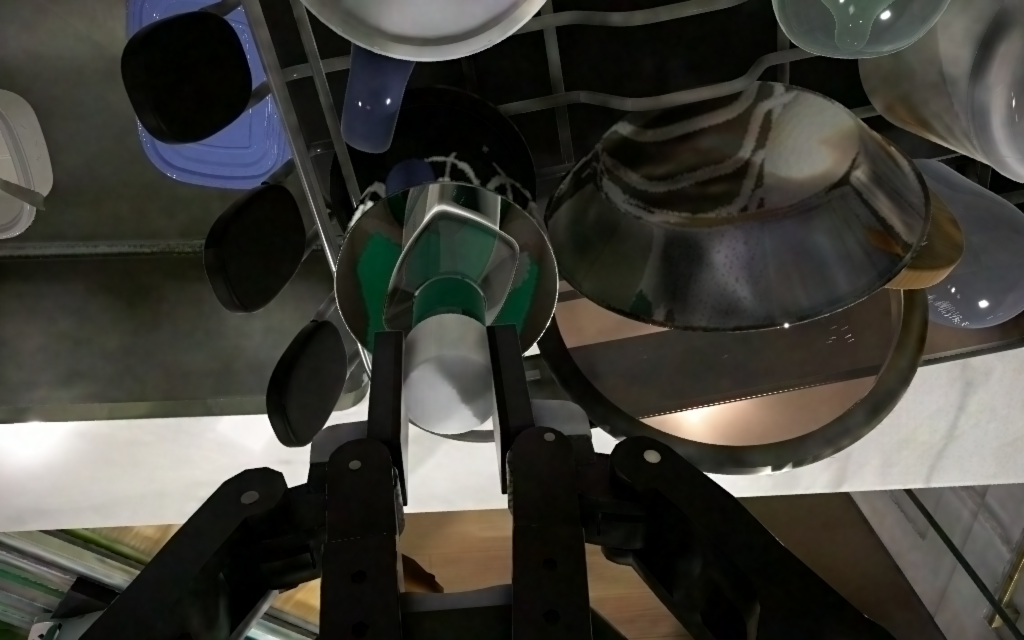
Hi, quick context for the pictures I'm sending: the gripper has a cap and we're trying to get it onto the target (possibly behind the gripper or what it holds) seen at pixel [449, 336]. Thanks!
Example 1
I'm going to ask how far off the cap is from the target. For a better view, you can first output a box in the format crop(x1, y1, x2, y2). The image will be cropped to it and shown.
crop(380, 230, 570, 420)
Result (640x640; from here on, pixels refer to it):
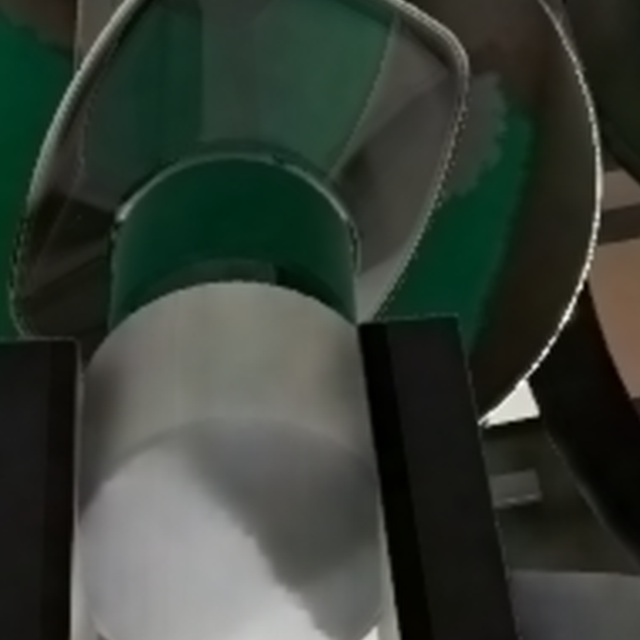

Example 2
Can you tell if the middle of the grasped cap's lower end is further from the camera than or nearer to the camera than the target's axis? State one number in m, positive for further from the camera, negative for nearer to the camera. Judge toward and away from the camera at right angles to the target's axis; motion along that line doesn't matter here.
-0.0033

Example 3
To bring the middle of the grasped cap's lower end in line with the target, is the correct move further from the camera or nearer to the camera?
Further

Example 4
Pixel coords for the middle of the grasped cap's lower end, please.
(235, 416)

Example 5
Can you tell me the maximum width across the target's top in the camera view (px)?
255

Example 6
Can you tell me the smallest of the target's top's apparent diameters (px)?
215

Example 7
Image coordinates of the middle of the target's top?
(233, 359)

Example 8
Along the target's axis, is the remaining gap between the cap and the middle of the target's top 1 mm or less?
No

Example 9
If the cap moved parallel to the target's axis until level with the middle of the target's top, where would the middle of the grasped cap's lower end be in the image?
(235, 324)

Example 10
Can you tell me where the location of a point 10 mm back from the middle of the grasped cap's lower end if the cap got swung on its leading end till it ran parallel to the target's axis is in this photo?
(235, 490)

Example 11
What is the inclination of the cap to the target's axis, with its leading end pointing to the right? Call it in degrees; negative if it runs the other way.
0

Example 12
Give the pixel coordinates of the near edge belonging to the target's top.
(232, 247)

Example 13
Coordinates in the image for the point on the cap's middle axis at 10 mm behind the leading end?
(236, 492)

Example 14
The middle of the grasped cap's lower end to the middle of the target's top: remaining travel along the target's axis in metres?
0.0137 m
